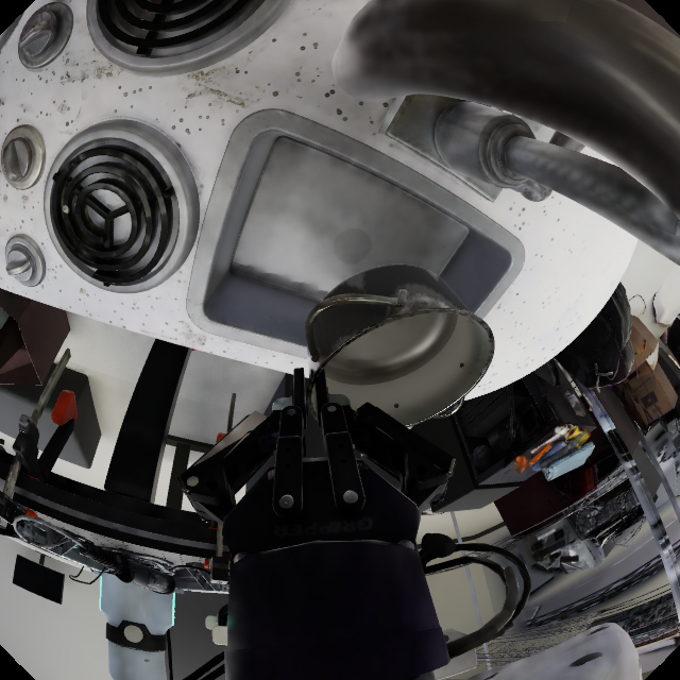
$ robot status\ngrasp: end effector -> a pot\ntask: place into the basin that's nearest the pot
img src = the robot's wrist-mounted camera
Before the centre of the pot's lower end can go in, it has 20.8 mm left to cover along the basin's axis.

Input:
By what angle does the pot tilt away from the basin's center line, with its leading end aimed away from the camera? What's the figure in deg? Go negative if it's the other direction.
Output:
-5
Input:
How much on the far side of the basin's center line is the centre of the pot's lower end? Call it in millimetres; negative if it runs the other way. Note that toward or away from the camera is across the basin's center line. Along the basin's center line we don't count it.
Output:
26
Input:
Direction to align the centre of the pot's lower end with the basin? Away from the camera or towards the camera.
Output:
towards
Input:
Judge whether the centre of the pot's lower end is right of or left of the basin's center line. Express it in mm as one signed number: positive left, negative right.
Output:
-3
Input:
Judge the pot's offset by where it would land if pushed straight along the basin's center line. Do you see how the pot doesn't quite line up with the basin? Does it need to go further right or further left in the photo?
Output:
It needs to go further left.
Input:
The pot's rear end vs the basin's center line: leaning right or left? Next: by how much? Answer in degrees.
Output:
right, 4°
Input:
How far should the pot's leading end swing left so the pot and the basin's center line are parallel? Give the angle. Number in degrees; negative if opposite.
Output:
-4
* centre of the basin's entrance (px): [363, 282]
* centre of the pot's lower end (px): [380, 322]
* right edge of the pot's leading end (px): [441, 300]
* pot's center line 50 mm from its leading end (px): [401, 372]
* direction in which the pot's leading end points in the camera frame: [-0.19, -0.71, 0.68]
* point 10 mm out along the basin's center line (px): [366, 289]
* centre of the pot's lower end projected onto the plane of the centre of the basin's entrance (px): [375, 306]
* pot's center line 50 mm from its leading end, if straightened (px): [395, 370]
